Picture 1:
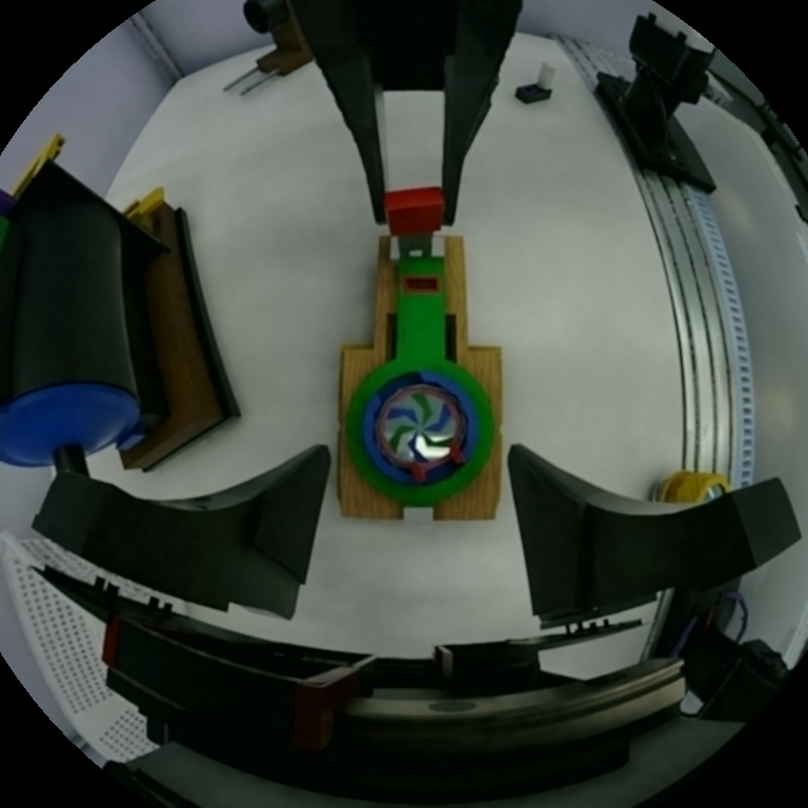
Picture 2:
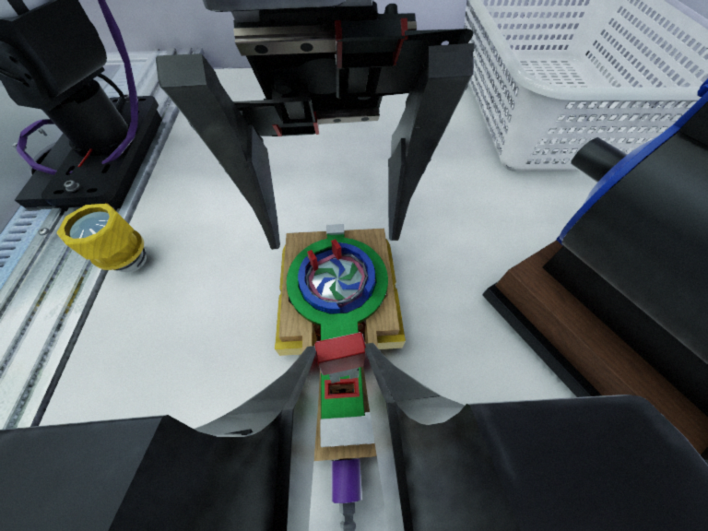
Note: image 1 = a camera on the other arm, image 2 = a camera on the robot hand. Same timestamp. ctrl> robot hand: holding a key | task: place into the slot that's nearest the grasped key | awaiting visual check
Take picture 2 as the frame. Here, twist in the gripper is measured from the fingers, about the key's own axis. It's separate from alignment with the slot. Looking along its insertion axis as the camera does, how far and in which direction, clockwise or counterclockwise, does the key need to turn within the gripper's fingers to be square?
It needs to turn 10° clockwise in the fingers.

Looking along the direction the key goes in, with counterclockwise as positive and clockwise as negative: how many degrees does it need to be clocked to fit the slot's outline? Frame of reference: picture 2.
-9°

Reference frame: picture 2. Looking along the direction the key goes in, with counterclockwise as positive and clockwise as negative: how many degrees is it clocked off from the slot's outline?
9°

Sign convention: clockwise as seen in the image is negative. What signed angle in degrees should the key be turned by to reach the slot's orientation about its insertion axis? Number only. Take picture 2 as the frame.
-9

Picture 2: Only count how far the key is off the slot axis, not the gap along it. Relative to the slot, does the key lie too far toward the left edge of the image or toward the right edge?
It lies too far toward the right edge.

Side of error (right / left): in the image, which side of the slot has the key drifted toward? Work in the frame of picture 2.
Right

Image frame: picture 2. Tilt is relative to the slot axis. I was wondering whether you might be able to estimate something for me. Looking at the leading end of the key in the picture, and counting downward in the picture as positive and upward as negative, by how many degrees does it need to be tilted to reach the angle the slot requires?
-3°
